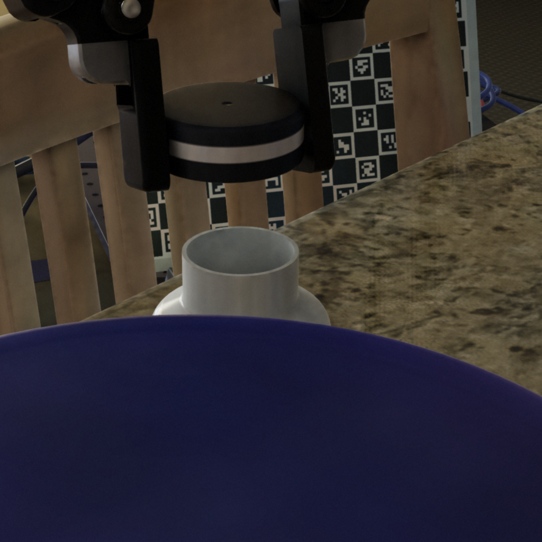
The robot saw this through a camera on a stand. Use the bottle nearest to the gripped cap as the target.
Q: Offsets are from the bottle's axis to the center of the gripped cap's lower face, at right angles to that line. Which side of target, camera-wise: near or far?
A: Far.
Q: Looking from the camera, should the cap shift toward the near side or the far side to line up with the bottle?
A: Near side
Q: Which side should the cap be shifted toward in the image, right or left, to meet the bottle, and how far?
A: Right, 3.3 mm
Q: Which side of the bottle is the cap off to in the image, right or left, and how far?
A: Left, 3.3 mm
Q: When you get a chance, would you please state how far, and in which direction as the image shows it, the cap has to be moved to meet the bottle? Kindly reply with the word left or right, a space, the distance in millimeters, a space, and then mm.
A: right 3.3 mm
